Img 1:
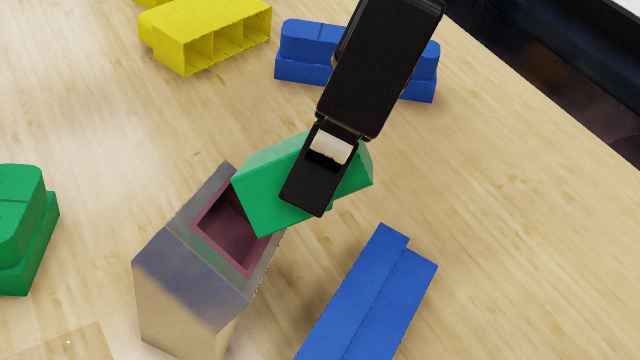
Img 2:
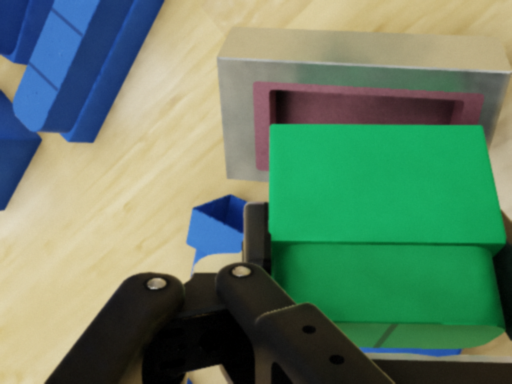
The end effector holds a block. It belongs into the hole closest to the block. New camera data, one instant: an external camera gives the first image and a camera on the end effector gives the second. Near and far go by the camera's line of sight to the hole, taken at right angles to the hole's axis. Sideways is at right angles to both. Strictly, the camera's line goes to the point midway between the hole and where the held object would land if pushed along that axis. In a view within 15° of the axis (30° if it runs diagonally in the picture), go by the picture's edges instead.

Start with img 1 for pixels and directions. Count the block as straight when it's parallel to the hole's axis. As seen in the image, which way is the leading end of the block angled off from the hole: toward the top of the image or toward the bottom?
top

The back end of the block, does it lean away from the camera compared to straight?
Yes

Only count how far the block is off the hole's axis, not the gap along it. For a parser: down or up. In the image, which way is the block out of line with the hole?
up

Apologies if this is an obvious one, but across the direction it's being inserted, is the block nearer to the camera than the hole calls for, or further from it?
further

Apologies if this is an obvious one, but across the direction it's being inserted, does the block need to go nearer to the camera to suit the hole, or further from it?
nearer

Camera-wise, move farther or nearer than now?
Nearer
